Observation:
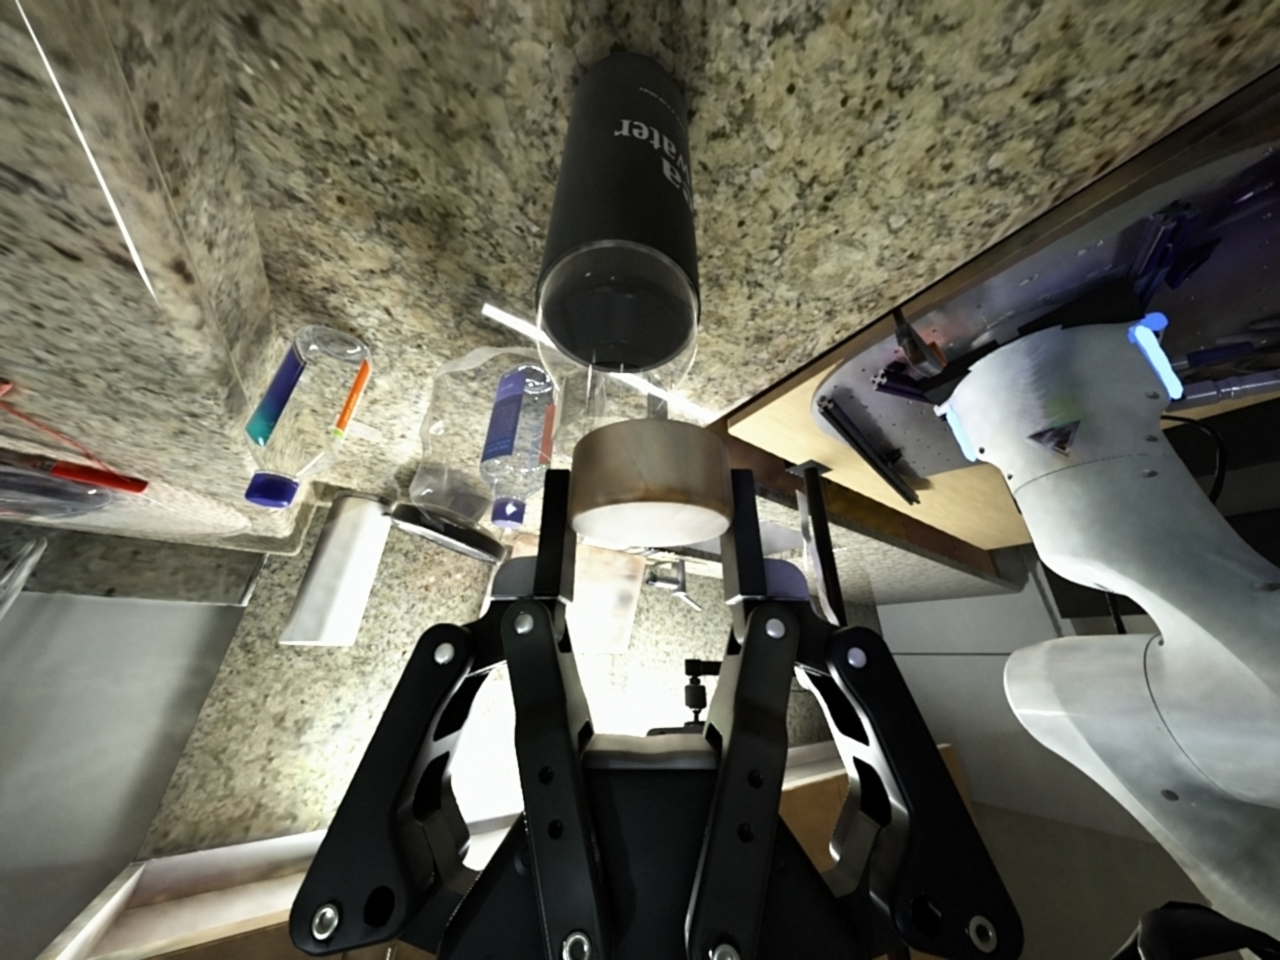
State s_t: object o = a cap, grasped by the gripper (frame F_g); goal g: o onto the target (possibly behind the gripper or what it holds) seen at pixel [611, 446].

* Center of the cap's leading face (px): (650, 459)
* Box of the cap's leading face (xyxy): [572, 416, 728, 488]
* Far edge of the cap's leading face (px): (645, 488)
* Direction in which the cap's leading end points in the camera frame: [0.01, -0.92, 0.40]
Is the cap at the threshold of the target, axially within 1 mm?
No
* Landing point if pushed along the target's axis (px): (650, 427)
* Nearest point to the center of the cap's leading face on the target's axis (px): (609, 476)
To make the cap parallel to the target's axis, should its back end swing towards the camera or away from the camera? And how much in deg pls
Towards, 2°
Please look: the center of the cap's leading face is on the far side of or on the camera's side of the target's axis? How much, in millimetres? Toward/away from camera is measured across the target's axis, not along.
Camera's side, 14 mm
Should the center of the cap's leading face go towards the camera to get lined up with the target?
No
